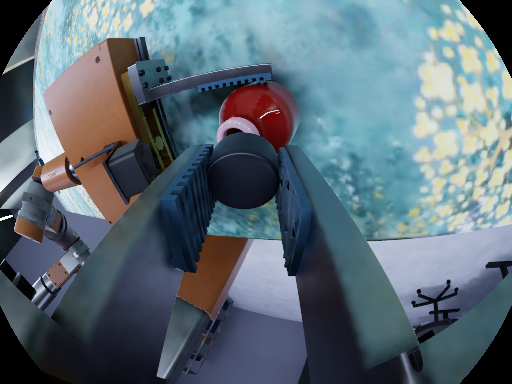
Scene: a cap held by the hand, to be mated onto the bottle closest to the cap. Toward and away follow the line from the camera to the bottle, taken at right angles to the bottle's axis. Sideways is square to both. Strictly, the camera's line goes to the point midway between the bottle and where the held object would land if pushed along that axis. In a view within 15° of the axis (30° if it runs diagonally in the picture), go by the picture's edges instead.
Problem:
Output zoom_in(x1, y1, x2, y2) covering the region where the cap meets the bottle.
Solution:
zoom_in(180, 60, 320, 200)
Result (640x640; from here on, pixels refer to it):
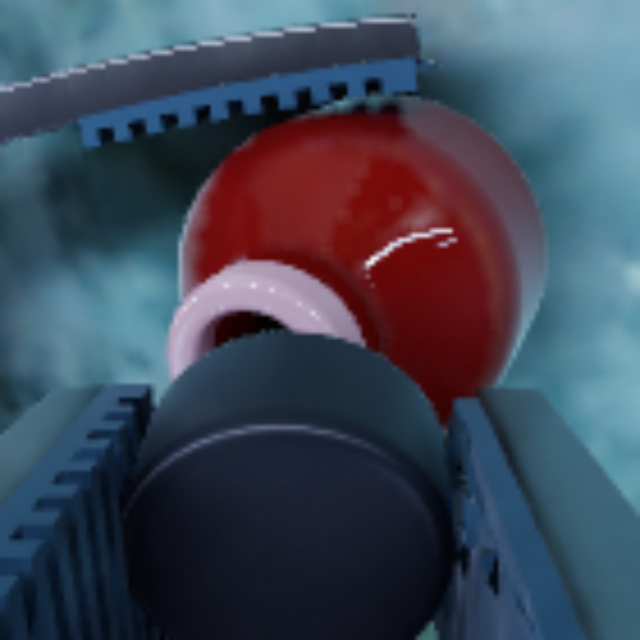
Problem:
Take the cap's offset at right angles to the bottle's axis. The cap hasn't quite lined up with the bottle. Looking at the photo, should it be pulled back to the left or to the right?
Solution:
It should be pulled back to the left.
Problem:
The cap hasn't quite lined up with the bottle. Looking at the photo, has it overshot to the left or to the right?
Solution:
It has overshot to the right.
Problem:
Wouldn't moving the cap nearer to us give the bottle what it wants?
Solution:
No
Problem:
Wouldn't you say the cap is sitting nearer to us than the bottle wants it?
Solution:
Yes
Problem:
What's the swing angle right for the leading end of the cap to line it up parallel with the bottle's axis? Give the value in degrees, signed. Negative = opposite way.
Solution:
16
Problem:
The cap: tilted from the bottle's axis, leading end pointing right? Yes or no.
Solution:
no
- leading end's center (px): (295, 468)
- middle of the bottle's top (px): (252, 377)
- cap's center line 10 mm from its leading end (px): (287, 538)
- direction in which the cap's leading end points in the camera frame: [0.01, -0.66, 0.75]
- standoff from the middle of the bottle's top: 15.5 mm
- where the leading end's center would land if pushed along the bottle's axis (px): (357, 390)
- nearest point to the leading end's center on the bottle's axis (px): (177, 450)
